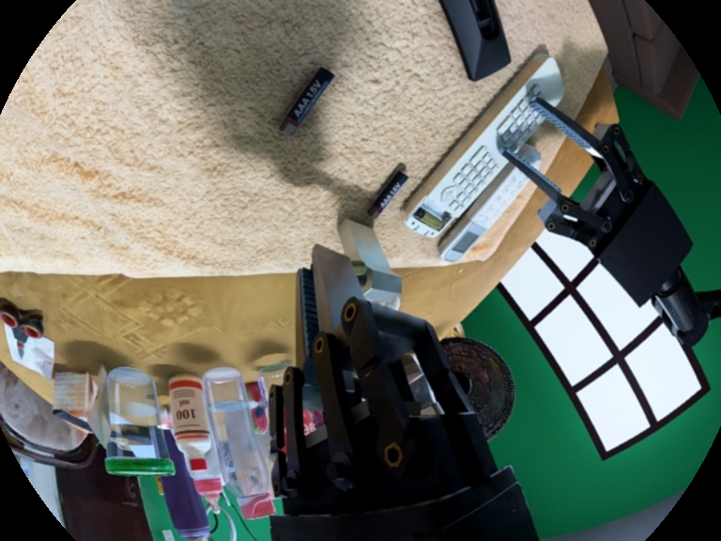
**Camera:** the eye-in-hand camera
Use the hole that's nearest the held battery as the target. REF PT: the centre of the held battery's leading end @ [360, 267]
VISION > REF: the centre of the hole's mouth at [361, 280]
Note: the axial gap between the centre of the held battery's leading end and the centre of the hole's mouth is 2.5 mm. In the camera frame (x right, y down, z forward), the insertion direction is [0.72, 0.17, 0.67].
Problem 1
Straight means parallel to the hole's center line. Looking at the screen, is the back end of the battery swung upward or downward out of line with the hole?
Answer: downward
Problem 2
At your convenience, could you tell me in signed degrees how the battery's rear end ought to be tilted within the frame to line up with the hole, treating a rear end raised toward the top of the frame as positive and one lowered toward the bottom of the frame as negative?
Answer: +10°
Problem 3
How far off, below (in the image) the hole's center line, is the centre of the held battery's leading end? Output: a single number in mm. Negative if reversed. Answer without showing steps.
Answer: -8
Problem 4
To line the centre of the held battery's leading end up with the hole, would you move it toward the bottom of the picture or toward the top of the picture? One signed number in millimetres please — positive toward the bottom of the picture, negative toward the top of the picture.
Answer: 8
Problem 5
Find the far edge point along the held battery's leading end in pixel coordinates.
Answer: [355, 266]
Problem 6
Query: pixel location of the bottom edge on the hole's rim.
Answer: [359, 288]
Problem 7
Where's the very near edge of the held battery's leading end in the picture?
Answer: [366, 268]
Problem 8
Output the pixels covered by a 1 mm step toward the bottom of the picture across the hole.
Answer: 1.4
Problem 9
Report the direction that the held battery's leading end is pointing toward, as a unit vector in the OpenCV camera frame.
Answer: [0.61, -0.03, 0.79]
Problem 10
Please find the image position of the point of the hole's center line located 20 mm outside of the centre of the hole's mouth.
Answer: [339, 275]
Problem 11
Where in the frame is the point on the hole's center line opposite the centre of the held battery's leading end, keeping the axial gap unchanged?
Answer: [358, 279]
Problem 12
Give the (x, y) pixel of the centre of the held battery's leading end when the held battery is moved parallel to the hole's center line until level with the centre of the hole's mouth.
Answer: [363, 268]
